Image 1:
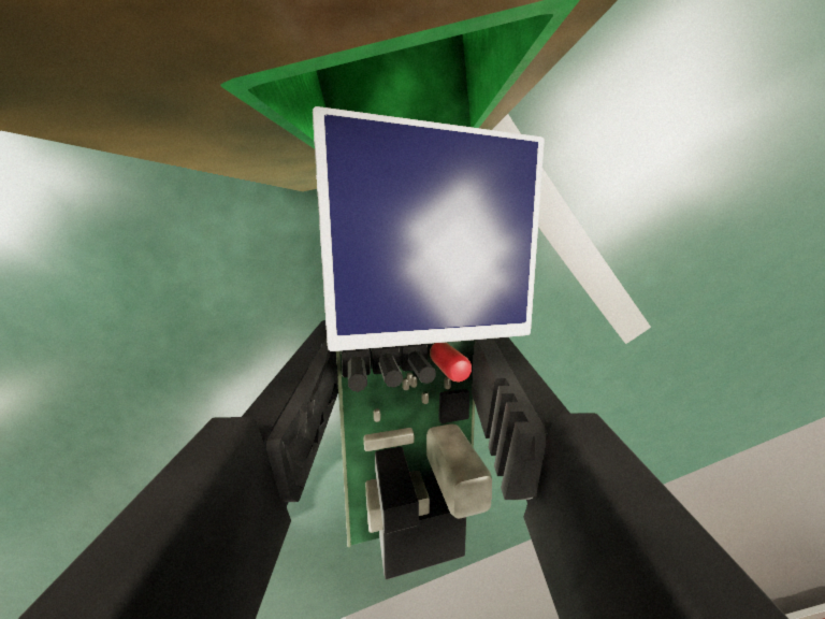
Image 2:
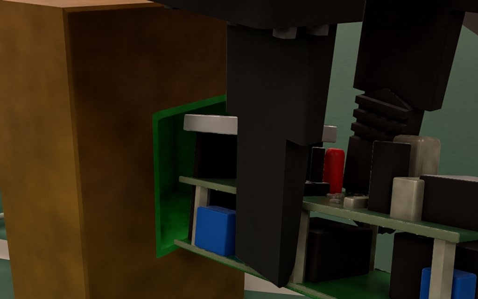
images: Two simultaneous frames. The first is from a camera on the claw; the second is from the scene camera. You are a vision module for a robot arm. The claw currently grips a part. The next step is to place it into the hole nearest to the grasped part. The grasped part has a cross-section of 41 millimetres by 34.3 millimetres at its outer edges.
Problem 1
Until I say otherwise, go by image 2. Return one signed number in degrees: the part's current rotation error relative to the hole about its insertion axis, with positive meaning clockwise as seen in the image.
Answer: 15

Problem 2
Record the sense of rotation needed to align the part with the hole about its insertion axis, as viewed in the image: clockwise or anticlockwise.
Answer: anticlockwise

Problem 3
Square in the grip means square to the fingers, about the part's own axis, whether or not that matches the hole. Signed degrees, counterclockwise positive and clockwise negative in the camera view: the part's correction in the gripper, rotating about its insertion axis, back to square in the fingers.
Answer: 14°

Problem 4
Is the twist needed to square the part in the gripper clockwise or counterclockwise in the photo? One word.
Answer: counterclockwise

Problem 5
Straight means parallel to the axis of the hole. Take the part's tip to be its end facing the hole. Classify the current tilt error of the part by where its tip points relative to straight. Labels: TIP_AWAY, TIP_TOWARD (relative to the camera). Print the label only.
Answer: TIP_AWAY

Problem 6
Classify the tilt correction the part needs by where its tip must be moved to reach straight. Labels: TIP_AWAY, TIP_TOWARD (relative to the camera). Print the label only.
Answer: TIP_TOWARD

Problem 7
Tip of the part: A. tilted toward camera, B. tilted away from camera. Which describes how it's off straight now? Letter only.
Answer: B

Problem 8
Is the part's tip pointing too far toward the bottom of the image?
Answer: Yes

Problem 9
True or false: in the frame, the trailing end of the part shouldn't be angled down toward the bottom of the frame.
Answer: False
